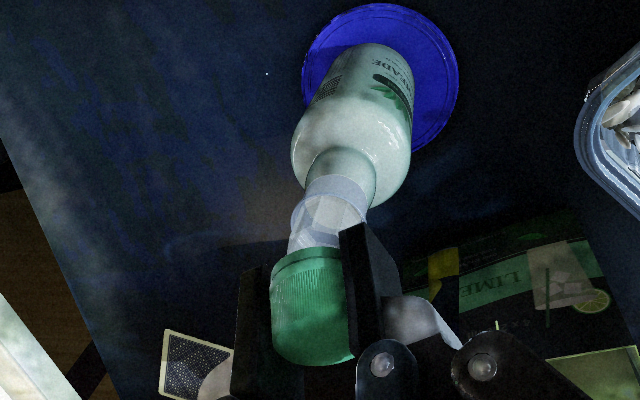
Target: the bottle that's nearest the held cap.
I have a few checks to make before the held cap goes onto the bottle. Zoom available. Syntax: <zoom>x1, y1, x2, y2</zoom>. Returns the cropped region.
<zoom>230, 210, 400, 380</zoom>
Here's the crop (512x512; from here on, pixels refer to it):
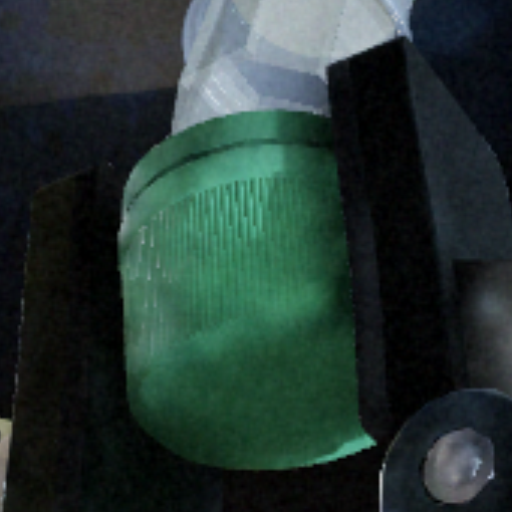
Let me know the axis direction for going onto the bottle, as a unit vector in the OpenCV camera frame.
[0.17, -0.50, 0.85]
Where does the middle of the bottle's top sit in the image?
(270, 136)
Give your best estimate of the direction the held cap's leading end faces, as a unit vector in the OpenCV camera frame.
[-0.09, -0.71, 0.70]
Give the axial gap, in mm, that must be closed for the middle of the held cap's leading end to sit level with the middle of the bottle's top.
9.1 mm
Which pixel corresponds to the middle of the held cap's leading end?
(259, 195)
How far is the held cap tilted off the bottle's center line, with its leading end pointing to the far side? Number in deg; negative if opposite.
-11.4
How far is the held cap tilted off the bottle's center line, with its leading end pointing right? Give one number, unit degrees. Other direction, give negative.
-18.0
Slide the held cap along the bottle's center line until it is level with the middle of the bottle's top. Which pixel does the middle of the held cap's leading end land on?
(276, 135)
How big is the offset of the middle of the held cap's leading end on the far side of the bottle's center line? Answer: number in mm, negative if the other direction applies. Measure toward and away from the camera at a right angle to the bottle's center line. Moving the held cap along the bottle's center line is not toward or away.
-0.2
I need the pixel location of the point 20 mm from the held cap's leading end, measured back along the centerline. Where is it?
(280, 392)
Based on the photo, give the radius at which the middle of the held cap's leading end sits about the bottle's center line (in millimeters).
0.6 mm
